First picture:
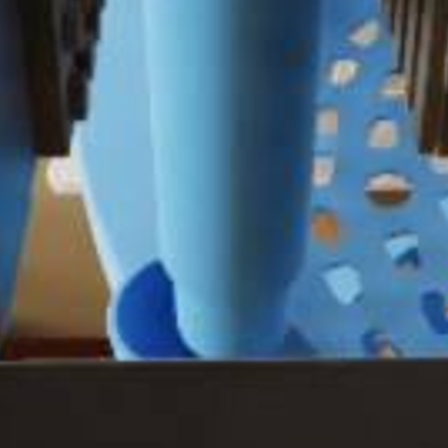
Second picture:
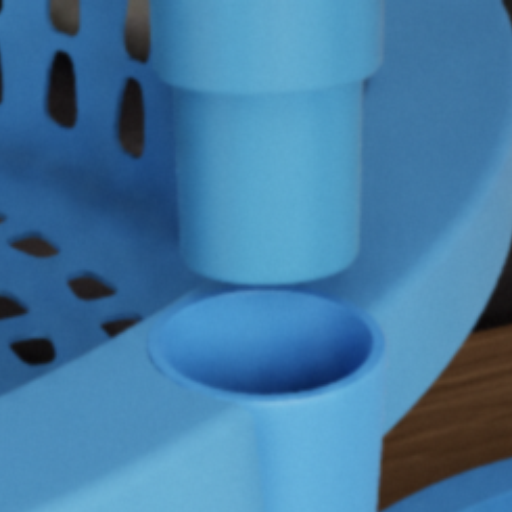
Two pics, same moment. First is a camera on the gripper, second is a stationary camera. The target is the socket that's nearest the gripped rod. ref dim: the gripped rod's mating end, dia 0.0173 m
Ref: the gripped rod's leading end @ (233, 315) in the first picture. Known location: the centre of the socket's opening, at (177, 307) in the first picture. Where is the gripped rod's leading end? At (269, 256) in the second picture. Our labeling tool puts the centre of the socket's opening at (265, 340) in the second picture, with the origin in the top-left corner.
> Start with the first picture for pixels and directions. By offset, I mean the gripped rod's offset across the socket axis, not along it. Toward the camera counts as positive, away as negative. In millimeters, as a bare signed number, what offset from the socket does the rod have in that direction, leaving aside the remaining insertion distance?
6.7
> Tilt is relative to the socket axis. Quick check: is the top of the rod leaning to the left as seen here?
No.
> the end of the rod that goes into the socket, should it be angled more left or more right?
right
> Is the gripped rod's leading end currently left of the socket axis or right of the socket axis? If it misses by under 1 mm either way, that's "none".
right
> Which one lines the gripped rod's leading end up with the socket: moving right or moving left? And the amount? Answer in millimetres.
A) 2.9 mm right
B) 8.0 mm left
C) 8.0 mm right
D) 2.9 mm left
B
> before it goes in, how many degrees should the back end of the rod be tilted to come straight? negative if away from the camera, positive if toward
-4°
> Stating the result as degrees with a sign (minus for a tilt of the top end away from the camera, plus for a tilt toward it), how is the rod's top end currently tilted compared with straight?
+4°
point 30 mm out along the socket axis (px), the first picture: (142, 180)
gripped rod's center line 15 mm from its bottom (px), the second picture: (267, 101)
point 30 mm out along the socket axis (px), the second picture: (269, 26)
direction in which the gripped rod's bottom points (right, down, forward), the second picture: [0.04, 0.88, 0.48]
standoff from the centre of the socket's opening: 3.3 mm
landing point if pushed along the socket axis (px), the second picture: (269, 287)
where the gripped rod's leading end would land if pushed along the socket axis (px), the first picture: (236, 328)
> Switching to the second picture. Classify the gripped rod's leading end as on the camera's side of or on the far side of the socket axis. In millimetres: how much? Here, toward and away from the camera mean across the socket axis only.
far side, 10.4 mm
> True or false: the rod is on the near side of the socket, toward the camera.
False
